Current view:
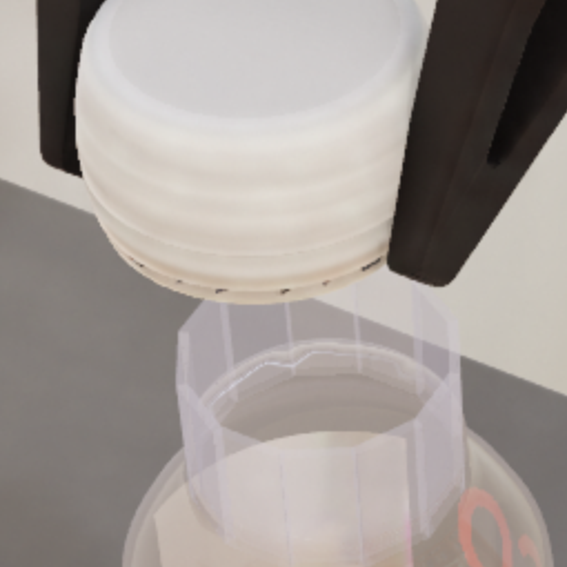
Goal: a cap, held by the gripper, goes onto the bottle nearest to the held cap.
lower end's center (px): [262, 199]
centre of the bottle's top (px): [317, 352]
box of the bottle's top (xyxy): [176, 252, 460, 457]
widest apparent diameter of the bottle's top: 285 px
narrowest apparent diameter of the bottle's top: 204 px
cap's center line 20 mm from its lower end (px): [255, 62]
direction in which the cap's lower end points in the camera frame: [0.11, 0.74, 0.66]
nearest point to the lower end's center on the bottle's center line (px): [301, 170]
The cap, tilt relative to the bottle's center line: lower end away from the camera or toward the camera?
toward
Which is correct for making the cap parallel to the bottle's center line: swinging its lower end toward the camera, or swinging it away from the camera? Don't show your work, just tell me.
away
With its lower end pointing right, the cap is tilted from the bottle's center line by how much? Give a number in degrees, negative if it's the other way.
-2
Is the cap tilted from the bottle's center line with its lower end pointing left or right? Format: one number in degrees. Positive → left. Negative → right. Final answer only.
+2
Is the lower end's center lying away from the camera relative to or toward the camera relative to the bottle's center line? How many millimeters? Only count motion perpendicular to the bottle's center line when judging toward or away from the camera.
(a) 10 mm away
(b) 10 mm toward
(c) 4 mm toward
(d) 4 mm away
c
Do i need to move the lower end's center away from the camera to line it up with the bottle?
yes
